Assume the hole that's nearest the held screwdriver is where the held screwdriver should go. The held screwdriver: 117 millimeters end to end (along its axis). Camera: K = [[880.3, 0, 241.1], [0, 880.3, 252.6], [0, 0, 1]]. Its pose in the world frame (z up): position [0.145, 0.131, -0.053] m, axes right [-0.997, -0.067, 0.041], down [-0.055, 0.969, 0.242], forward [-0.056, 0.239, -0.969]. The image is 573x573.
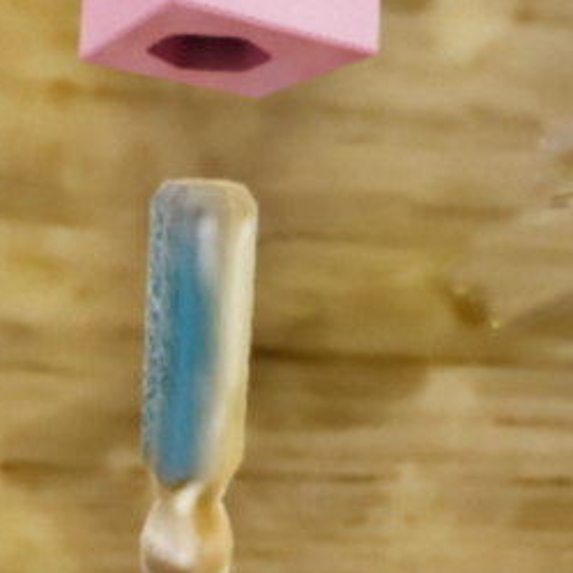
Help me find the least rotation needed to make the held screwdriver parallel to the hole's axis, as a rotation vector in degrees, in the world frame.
[15, 0, 0]
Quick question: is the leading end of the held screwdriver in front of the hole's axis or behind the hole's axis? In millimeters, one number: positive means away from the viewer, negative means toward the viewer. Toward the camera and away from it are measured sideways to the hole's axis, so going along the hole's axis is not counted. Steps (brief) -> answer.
Leading end at (205, 179), hole at (209, 54)
Gap along the axis ≈ 15.1 mm
Pushed straight in, it lands at (211, 64)
Its miss has a component of 9.6 px away from the viewer
Scale that way ≈ 2.36 px/mm
Offset = 9.6 / 2.36 = 4.1 mm
=> 4.1
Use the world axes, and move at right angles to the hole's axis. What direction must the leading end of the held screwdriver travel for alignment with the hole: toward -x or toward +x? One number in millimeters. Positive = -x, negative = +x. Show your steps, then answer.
Move to the right ≈ -0.3 mm, along [-1.00, 0.00, 0.01]
Move away from the viewer ≈ -4.1 mm, along [-0.01, 0.32, -0.95]
x: -0.3 × -1.0 + -4.1 × -0.01 = 0.3 mm
=> -0.3
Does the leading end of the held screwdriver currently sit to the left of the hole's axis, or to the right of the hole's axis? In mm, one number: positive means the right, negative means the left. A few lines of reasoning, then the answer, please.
Leading end at (205, 179), hole at (209, 54)
Gap along the axis ≈ 15.1 mm
Pushed straight in, it lands at (211, 64)
Its miss has a component of 2.7 px to the right
Scale that way ≈ 7.87 px/mm
Offset = 2.7 / 7.87 = 0.3 mm
=> 0.3
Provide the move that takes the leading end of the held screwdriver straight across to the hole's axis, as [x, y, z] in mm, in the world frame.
[0.4, -1.3, 3.8]
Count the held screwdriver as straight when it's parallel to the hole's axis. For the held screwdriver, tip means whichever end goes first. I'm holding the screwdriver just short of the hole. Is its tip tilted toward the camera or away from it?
Toward the camera.
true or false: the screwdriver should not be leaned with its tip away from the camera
false
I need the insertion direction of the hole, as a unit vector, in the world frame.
[0.00, -0.95, -0.32]
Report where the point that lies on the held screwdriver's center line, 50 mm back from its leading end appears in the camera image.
(187, 540)
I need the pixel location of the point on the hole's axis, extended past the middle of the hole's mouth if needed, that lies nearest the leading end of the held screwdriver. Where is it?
(203, 173)
